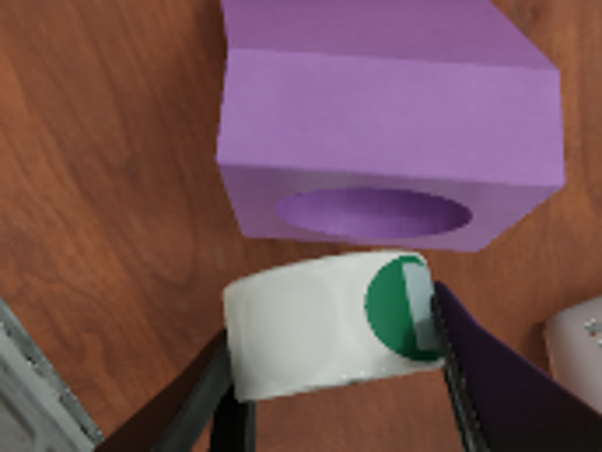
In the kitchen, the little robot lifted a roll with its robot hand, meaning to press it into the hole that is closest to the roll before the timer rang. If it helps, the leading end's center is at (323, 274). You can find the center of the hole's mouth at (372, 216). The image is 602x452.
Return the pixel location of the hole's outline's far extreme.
(368, 237)
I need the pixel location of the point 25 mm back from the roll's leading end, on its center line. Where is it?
(340, 372)
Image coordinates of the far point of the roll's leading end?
(325, 288)
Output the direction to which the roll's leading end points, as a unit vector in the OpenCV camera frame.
[-0.16, -0.94, 0.29]
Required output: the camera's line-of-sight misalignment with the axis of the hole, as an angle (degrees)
75 degrees
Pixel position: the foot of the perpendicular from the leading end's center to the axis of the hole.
(369, 281)
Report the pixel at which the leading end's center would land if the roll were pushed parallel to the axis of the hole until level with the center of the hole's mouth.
(327, 207)
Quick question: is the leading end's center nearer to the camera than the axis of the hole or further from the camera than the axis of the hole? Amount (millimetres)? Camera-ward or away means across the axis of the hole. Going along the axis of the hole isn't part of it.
Can't tell exactly from this view: probably between 10.0 mm nearer and 6.0 mm further. I'd look again from closer, or from another side.
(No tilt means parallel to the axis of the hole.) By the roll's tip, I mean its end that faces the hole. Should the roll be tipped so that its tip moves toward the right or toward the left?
Its tip should move toward the right.
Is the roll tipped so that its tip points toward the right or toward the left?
Its tip points toward the left.
